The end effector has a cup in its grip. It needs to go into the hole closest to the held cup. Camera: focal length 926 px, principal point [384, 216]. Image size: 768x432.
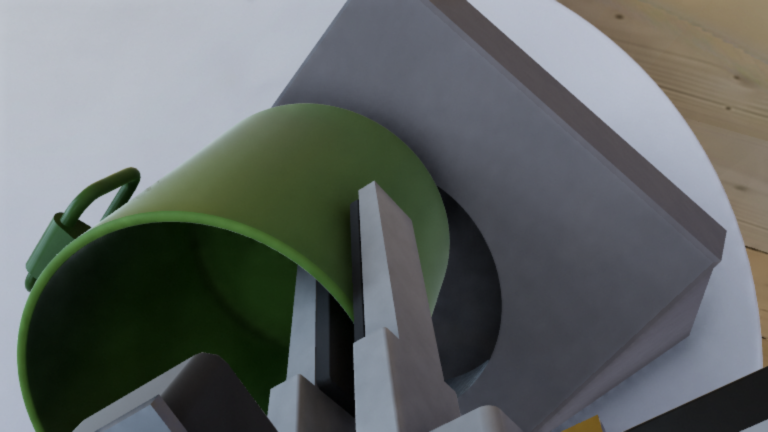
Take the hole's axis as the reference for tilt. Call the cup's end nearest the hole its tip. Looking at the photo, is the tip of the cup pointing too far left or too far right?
It's pointing too far left.
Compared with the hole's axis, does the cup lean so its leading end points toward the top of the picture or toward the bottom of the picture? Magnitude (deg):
6° up
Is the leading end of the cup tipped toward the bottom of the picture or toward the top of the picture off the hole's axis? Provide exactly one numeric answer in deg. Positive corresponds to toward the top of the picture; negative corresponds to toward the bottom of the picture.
6
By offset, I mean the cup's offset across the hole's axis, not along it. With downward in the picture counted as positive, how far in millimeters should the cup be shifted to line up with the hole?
+18.9 mm
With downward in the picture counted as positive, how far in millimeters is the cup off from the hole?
-18.9 mm
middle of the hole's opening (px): [371, 293]
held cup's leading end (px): [316, 234]
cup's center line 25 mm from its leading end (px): [291, 268]
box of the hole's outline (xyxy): [254, 161, 500, 418]
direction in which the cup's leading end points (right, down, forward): [0.19, -0.34, 0.92]
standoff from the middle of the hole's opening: 9.3 mm
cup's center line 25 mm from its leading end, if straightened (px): [274, 257]
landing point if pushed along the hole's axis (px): [330, 226]
